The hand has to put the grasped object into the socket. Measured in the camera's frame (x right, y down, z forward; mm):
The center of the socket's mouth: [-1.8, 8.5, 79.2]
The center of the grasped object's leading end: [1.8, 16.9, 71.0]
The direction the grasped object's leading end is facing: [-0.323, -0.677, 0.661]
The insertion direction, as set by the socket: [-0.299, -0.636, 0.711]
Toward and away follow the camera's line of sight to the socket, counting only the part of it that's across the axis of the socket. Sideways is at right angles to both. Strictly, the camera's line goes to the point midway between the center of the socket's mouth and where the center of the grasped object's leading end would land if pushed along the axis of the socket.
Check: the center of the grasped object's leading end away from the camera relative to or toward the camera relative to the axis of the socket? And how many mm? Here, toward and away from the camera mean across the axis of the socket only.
1 mm away
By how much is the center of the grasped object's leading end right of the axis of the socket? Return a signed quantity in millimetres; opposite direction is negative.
0
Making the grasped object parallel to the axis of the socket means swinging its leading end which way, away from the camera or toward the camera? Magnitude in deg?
4° away
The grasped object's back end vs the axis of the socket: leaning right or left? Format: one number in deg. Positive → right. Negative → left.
1
